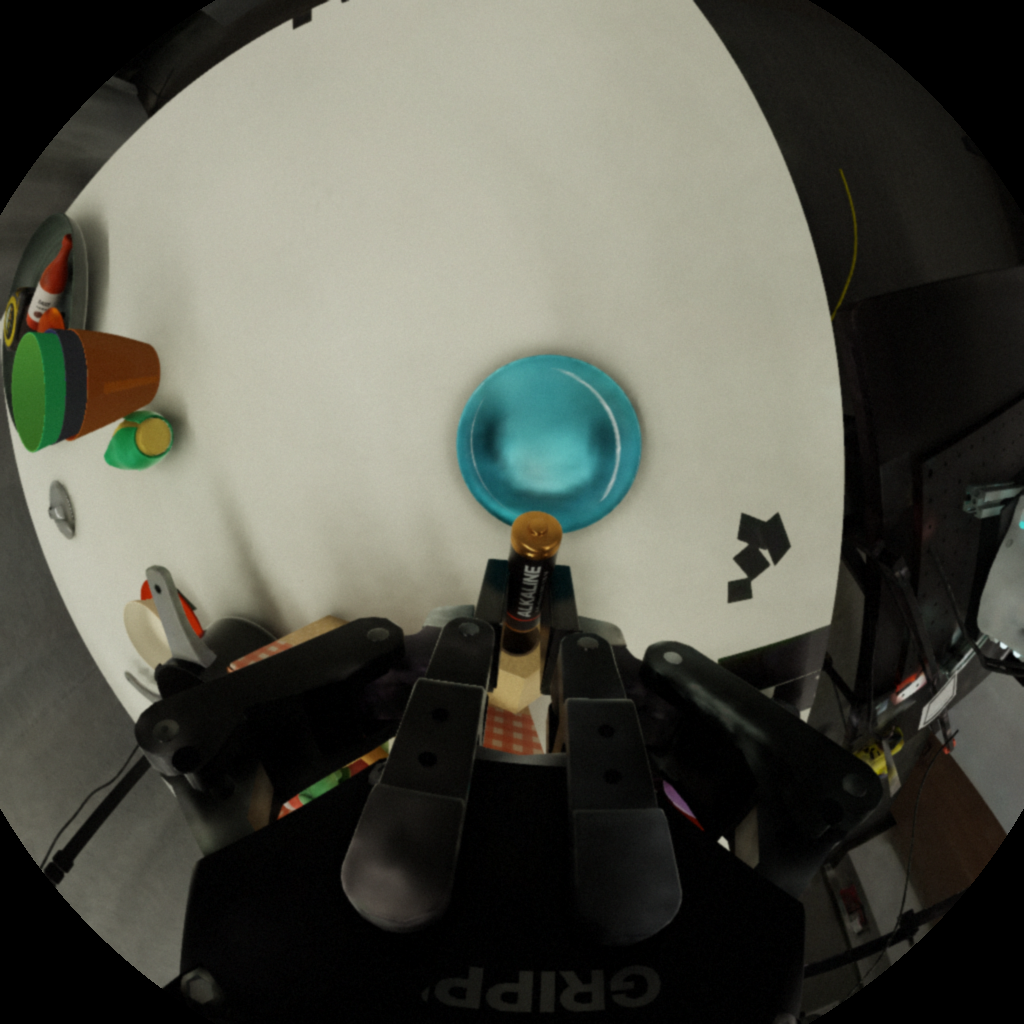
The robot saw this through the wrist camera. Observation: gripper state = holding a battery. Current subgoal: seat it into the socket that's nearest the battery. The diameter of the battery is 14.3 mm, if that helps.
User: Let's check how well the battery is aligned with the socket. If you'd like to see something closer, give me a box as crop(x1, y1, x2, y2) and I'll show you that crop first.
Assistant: crop(400, 500, 650, 750)
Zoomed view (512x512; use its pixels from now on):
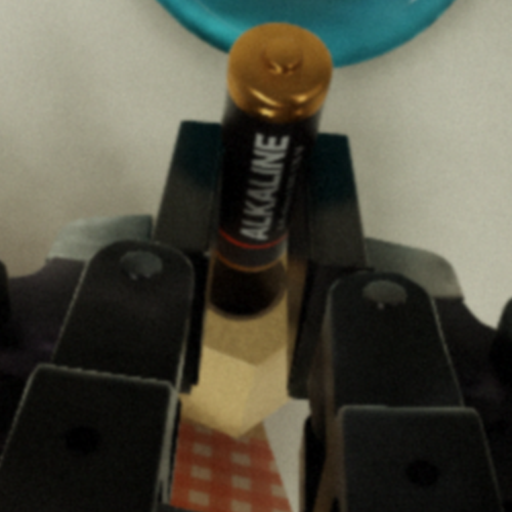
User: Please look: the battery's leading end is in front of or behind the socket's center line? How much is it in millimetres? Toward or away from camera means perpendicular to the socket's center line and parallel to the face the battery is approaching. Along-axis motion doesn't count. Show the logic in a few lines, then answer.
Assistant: Leading end at (249, 238), socket at (241, 279)
Gap along the axis ≈ 30.1 mm
Pushed straight in, it lands at (237, 308)
Its miss has a component of 29.4 px toward the viewer
Scale that way ≈ 4.22 px/mm
Offset = 29.4 / 4.22 = 7.0 mm
Final answer: in front, 7.0 mm
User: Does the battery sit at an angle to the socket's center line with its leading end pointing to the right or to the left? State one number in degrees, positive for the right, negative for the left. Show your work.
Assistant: Leading end at (249, 238)
50 mm back along its center line: (282, 52)
If it were straight, that would be at (279, 49)
The difference has a component of 2.7 px to the right
At about 7.65 px/mm, that's 2.7 / 7.65 = 0.4 mm
Its tail end leans asin(0.4 / 50) = 0° that way
Final answer: 0
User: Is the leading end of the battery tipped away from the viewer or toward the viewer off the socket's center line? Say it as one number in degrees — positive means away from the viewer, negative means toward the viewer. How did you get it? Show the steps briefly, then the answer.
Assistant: If it were straight, the battery would be seen about 30° from end-on
It's seen about 29° from end-on
Its tail end leans 30 - 29 = 1° toward the viewer, so its leading end points away from the viewer
Final answer: 1
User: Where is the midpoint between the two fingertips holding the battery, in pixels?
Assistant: (261, 186)
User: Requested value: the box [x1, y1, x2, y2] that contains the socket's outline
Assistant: [201, 244, 281, 315]
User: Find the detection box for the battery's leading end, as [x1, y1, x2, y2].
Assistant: [209, 204, 288, 273]
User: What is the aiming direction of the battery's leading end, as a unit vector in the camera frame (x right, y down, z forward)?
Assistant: [-0.07, 0.69, 0.72]
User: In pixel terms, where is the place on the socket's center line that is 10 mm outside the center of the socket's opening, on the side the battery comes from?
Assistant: (244, 257)
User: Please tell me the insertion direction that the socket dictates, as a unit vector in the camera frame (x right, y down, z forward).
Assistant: [-0.06, 0.69, 0.72]
